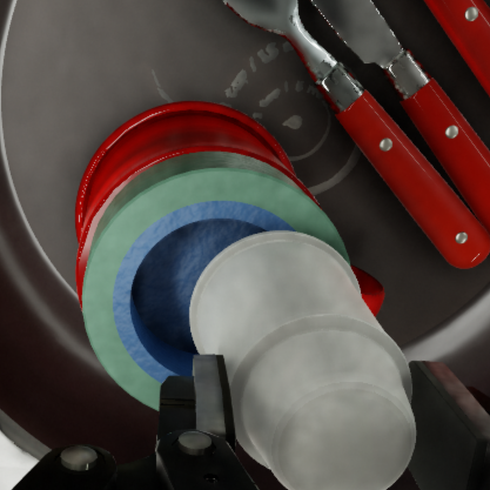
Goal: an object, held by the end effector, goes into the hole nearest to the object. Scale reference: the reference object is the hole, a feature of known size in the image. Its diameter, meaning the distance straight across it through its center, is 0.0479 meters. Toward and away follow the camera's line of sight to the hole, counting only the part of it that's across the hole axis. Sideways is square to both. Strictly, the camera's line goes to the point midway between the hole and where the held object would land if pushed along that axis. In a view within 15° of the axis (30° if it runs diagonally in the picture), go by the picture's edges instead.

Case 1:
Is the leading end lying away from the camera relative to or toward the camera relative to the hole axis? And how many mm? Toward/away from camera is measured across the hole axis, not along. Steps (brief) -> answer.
Leading end at (274, 312), hole at (217, 303)
Gap along the axis ≈ 1.1 mm
Pushed straight in, it lands at (273, 310)
Its miss has a component of 26.8 px away from the camera
Scale that way ≈ 3.38 px/mm
Offset = 26.8 / 3.38 = 7.9 mm
Answer: Away, 7.9 mm
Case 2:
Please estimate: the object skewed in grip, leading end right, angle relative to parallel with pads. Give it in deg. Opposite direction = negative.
-3
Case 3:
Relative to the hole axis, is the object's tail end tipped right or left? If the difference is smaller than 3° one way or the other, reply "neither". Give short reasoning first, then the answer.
Leading end at (274, 312)
50 mm back along its center line: (318, 397)
If it were straight, that would be at (314, 398)
The difference has a component of 3.2 px right
At about 4.84 px/mm, that's 3.2 / 4.84 = 0.7 mm
Its tail end leans asin(0.7 / 50) = 1° that way, so its leading end points left
Answer: neither
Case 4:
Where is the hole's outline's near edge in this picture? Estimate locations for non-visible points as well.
(185, 224)
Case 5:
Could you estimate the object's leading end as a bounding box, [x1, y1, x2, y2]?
[189, 229, 359, 388]
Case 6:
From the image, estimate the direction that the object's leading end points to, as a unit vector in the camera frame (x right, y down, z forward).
[0.00, -0.35, 0.94]
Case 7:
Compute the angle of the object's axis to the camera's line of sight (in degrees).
24°
